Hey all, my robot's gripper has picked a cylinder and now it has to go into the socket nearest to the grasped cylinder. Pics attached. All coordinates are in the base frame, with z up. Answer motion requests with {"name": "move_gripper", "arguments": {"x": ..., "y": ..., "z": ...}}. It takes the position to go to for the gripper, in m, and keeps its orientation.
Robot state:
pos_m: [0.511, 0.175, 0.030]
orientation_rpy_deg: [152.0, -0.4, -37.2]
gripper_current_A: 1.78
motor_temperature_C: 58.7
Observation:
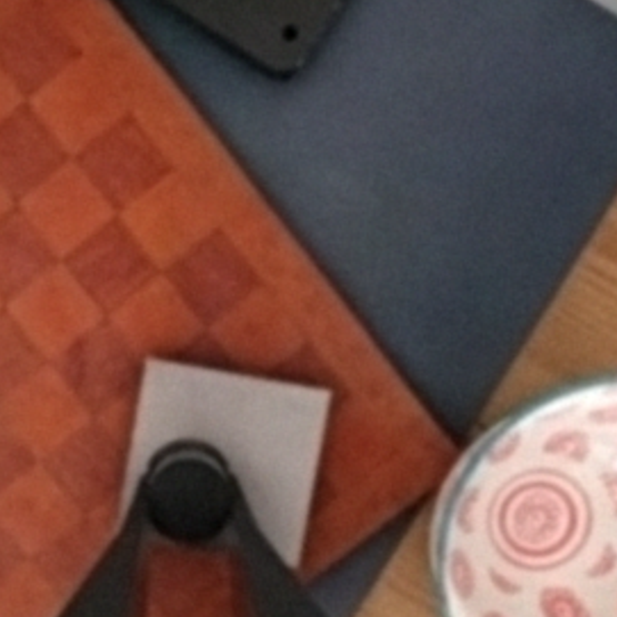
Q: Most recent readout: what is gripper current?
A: 1.78 A
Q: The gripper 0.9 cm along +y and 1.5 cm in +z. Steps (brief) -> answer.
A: Now at [0.511, 0.175, 0.030]
Move by [0.000, 0.009, 0.015]
x: 0.511 + 0.000 = 0.511
y: 0.175 + 0.009 = 0.184
z: 0.030 + 0.015 = 0.045
So: {"name": "move_gripper", "arguments": {"x": 0.511, "y": 0.184, "z": 0.045}}
